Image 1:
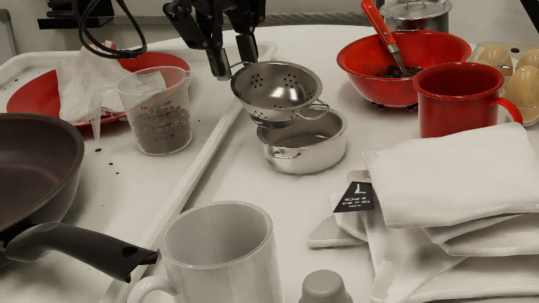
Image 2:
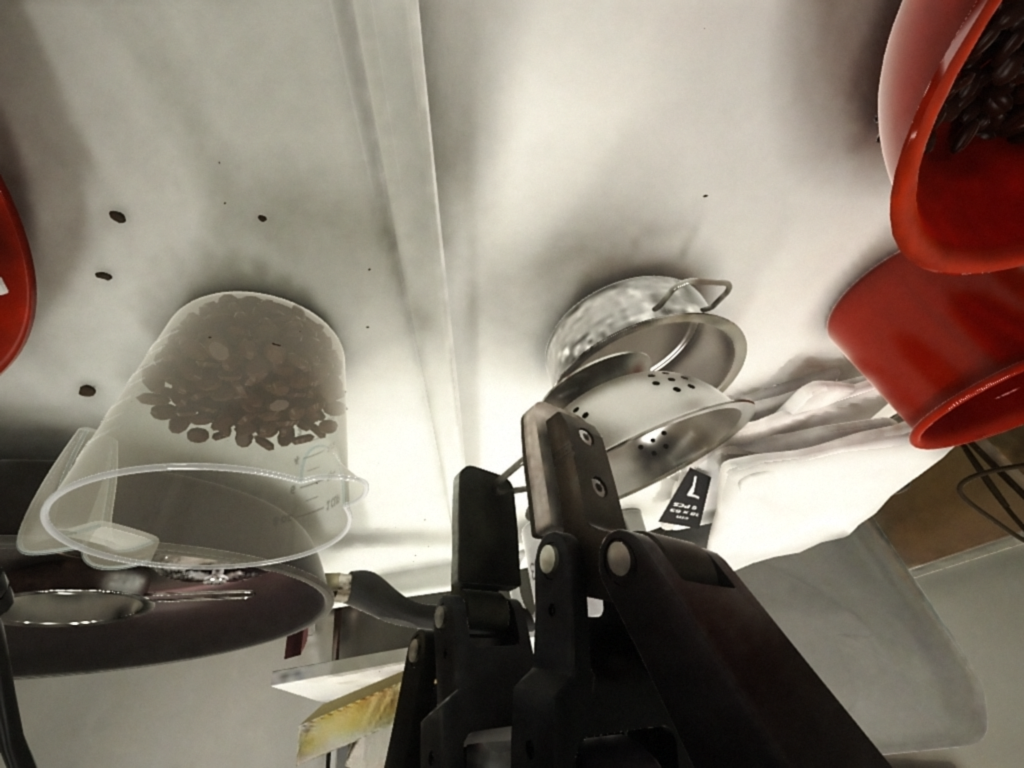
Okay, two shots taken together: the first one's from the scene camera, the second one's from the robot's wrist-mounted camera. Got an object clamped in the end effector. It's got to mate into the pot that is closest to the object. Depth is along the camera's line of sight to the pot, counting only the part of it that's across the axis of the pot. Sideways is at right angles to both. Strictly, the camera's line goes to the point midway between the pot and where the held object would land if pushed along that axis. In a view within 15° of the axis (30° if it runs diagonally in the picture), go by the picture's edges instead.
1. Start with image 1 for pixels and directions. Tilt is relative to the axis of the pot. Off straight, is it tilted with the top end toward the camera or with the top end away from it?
Top toward
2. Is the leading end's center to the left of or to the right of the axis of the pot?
left
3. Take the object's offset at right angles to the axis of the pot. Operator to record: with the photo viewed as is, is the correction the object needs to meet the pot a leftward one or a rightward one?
Rightward
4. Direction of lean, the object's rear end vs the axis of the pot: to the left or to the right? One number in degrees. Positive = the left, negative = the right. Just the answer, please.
-9.4
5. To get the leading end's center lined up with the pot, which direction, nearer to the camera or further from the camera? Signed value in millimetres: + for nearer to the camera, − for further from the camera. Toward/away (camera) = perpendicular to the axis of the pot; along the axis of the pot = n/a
22.4
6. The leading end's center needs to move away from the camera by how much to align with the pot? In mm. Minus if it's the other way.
-22.4
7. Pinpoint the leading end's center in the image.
[275, 114]
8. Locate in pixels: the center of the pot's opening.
[301, 126]
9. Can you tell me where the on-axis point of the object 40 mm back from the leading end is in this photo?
[276, 84]
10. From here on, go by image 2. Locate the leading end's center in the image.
[594, 390]
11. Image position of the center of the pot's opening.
[645, 389]
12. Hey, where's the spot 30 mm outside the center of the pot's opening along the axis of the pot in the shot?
[670, 440]
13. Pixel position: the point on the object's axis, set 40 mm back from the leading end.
[638, 469]
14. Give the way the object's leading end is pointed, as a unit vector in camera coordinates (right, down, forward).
[-0.37, -0.80, 0.47]
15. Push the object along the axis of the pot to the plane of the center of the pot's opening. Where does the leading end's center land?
[589, 378]
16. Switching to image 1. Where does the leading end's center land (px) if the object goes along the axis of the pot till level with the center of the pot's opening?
[275, 120]
